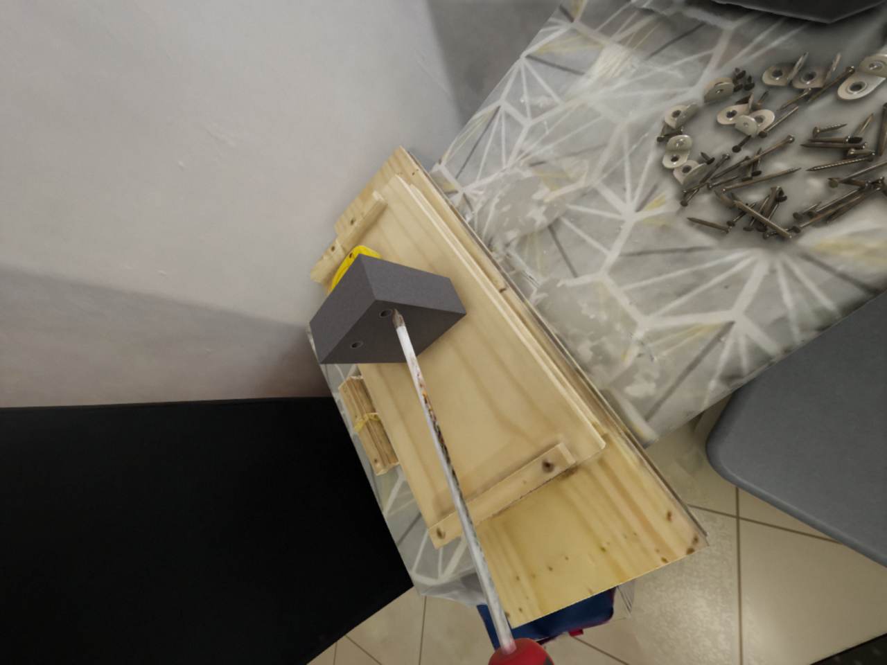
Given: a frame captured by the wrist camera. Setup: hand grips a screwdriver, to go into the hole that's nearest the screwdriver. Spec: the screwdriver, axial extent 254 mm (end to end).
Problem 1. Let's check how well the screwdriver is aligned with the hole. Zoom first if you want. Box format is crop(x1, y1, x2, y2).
crop(350, 270, 450, 370)
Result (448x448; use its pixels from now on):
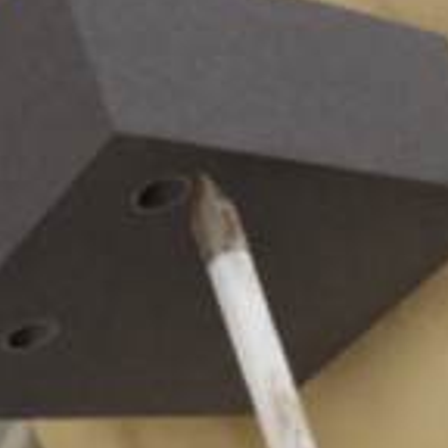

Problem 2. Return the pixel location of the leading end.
[199, 177]

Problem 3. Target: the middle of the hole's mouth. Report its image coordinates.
[161, 193]

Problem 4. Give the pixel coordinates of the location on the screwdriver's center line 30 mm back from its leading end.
[275, 384]

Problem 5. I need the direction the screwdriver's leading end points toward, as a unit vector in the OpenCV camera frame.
[-0.36, -0.80, 0.47]

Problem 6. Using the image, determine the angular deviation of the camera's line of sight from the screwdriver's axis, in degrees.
55°

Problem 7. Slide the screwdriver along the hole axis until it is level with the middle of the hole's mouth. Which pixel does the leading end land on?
[188, 147]

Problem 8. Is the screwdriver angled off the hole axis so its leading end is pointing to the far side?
Yes

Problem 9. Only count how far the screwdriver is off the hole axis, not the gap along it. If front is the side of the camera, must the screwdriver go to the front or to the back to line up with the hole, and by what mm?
To the back, 8.4 mm.

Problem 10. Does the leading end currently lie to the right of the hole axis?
Yes

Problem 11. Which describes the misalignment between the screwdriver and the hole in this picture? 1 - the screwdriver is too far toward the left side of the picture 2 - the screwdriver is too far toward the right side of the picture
2
